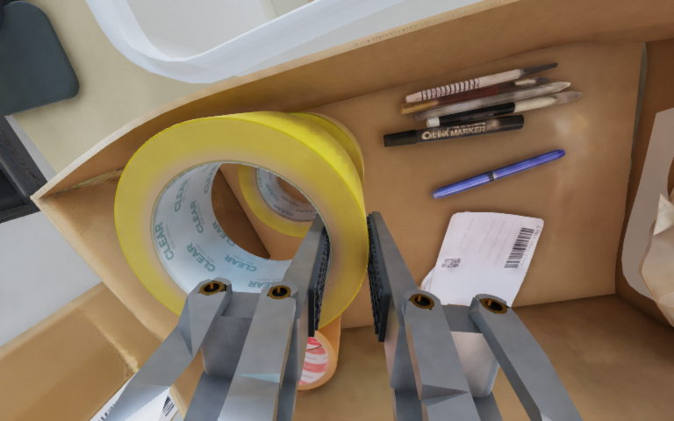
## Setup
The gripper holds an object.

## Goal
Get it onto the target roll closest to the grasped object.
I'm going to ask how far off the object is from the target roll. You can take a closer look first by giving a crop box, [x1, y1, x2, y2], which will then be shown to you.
[150, 50, 420, 320]
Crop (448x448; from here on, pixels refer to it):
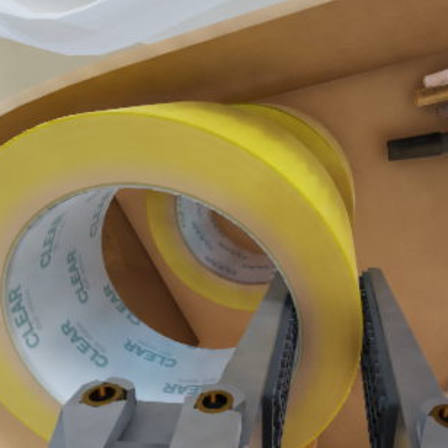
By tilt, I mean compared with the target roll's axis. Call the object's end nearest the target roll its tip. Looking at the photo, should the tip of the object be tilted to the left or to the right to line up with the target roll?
To the right.
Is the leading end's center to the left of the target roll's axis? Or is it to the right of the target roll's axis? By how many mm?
Right, 0.6 mm
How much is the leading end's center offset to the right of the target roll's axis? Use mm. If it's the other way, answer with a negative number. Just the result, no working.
+0.6
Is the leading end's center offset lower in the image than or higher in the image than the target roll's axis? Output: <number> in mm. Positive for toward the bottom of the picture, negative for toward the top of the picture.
-1.2
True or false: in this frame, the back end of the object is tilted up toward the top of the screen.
False
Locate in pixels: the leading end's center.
[209, 255]
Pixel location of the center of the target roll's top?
[247, 216]
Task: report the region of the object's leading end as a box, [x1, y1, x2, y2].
[66, 101, 352, 372]
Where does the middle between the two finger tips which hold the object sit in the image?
[329, 297]
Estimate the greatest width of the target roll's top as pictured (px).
217 px
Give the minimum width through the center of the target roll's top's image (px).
201 px
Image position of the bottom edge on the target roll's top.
[252, 311]
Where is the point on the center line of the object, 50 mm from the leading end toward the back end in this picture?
[165, 315]
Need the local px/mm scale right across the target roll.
1.7
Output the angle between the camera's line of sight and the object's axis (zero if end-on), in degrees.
26.8°
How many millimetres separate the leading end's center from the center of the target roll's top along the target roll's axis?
Unclear from this far: roughly 53 to 79 mm. A closer look would help.
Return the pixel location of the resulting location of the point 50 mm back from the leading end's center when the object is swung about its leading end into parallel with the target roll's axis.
[157, 308]
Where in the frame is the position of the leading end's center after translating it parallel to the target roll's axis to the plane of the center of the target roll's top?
[248, 214]
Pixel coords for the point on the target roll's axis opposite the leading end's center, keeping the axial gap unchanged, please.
[207, 257]
